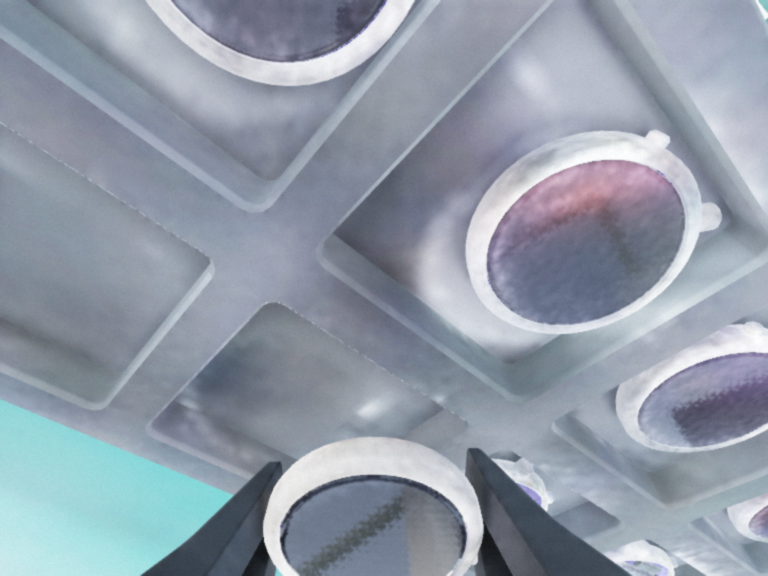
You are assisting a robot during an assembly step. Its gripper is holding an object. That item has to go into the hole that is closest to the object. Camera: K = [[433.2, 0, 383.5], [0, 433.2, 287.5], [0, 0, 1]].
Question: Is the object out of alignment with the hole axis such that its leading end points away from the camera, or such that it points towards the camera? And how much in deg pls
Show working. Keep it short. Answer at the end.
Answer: If it were straight, the object would be seen about 63° from end-on
It's seen about 51° from end-on
Its tail end leans 63 - 51 = 12° towards the camera, so its leading end points away from the camera
Answer: away, 12°
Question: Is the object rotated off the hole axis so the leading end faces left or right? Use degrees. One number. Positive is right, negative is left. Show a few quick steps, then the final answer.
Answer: Leading end at [373, 510]
10 mm back along its center line: [373, 554]
If it were straight, that would be at [372, 559]
The difference has a component of 0.4 px left
At about 4.97 px/mm, that's 0.4 / 4.97 = 0.1 mm
Its tail end leans asin(0.1 / 10) = 1° that way, so its leading end points right
Answer: 1
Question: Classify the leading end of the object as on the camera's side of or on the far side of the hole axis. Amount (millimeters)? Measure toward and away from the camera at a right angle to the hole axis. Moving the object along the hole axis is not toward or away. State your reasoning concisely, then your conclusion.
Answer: Leading end at [373, 510], hole at [309, 431]
Gap along the axis ≈ 22.1 mm
Pushed straight in, it lands at [376, 425]
Its miss has a component of 10.8 px towards the camera
Scale that way ≈ 2.34 px/mm
Offset = 10.8 / 2.34 = 4.6 mm
Answer: camera's side, 4.6 mm
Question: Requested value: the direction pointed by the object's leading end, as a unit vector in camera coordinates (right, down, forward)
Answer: [-0.01, -0.40, 0.91]
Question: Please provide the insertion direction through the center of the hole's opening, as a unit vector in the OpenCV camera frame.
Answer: [0.01, -0.59, 0.81]
